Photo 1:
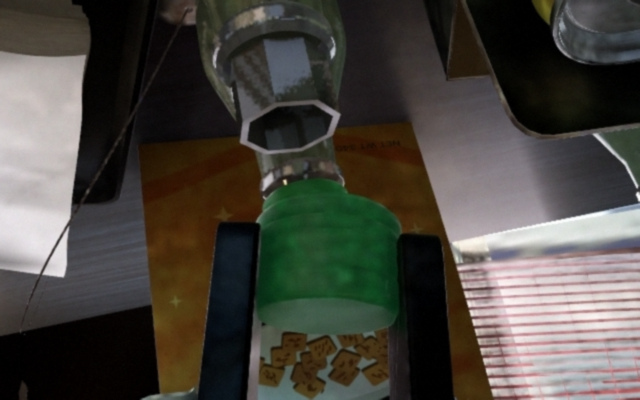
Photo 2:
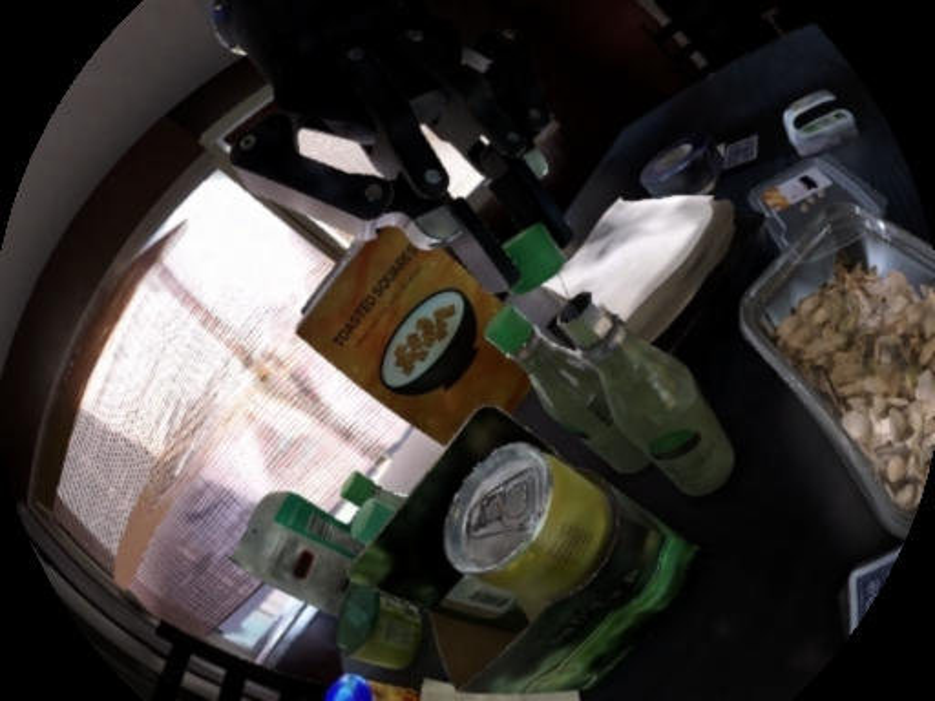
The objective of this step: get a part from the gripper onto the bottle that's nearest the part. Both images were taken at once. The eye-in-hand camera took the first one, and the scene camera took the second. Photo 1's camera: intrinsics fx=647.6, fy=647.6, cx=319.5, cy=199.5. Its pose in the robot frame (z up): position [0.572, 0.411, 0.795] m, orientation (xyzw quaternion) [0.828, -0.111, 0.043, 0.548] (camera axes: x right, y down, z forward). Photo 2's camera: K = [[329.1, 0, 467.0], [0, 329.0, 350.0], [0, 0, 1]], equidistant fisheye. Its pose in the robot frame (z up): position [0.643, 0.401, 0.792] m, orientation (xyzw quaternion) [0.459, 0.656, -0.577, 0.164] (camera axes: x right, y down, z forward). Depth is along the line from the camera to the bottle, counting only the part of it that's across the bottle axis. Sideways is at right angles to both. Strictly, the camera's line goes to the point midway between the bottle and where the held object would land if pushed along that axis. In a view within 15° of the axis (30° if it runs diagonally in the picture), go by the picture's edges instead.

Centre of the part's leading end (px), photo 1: [328, 219]
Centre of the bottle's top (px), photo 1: [289, 128]
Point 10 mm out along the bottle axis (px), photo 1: [299, 173]
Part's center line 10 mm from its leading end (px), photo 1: [327, 272]
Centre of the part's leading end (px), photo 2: [539, 278]
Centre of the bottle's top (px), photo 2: [574, 308]
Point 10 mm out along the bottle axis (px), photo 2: [559, 292]
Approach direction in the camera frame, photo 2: [0.74, 0.61, 0.28]
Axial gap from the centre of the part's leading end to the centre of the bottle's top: 21.4 mm
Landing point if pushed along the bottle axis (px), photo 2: [574, 313]
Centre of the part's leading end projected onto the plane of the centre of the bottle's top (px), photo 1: [306, 118]
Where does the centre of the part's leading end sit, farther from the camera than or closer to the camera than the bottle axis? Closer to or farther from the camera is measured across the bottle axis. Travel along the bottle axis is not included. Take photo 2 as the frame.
Closer
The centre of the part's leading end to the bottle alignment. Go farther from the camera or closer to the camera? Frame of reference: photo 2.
Farther
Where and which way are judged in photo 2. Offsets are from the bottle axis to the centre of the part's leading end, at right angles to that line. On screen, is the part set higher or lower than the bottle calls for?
lower
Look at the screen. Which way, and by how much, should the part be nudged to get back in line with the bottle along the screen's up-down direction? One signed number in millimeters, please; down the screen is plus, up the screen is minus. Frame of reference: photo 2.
-1.5 mm
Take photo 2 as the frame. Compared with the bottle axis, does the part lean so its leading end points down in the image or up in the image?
Down
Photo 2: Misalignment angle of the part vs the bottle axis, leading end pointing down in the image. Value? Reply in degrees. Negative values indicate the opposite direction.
11.9
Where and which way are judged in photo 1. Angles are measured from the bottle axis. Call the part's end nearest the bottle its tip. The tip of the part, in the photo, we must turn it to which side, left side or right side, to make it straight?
left
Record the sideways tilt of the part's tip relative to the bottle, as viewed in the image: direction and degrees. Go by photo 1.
Right, 12.4°
